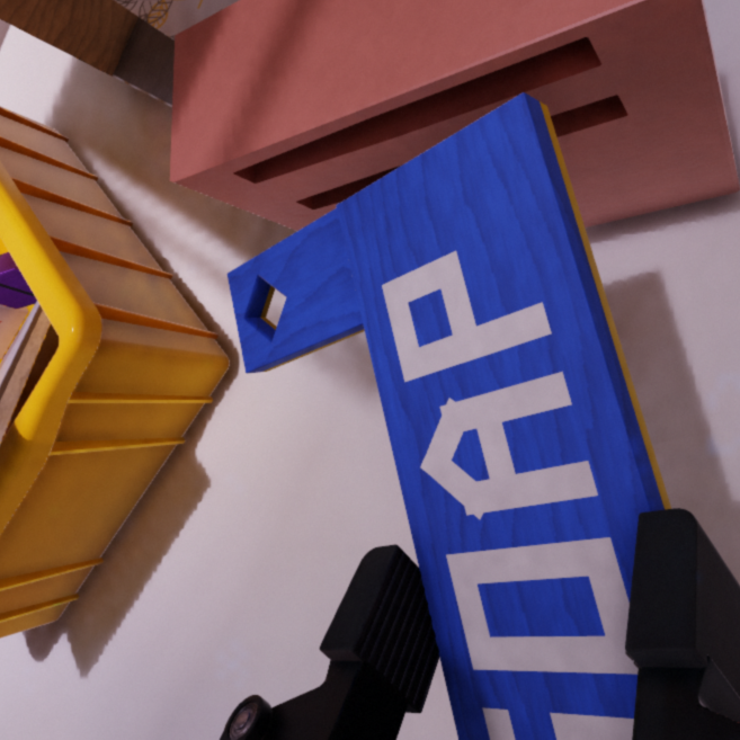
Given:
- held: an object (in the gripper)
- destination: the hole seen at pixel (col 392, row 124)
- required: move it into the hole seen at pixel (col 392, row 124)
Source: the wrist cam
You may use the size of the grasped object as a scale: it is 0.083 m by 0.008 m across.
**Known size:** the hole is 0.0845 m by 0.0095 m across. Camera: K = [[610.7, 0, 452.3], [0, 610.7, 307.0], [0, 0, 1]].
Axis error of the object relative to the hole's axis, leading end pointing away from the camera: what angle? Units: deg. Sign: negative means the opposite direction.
-1
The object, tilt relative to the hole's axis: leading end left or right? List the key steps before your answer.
Leading end at (358, 202)
50 mm back along its center line: (417, 454)
If it were straight, that would be at (368, 463)
The difference has a component of 50.0 px right
At about 5.56 px/mm, that's 50.0 / 5.56 = 9.0 mm
Its tail end leans asin(9.0 / 50) = 10° that way, so its leading end points left
=> Left
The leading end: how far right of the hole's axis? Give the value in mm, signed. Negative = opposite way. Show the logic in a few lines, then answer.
Leading end at (358, 202), hole at (392, 124)
Gap along the axis ≈ 16.9 mm
Pushed straight in, it lands at (355, 125)
Its miss has a component of 37.9 px left
Scale that way ≈ 4.93 px/mm
Offset = 37.9 / 4.93 = 7.7 mm
=> -7.7
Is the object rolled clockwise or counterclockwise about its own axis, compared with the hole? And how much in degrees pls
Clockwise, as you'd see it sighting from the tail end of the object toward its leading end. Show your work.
Across its leading end, its midline runs from (238, 273) to (534, 98)
Matched to the hole, that would run from (214, 271) to (550, 111)
So it's rolled about 9° counterclockwise
=> 9° counterclockwise
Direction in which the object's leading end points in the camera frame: [-0.25, -0.95, 0.18]
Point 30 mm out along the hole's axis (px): (400, 264)
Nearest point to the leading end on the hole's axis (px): (397, 201)
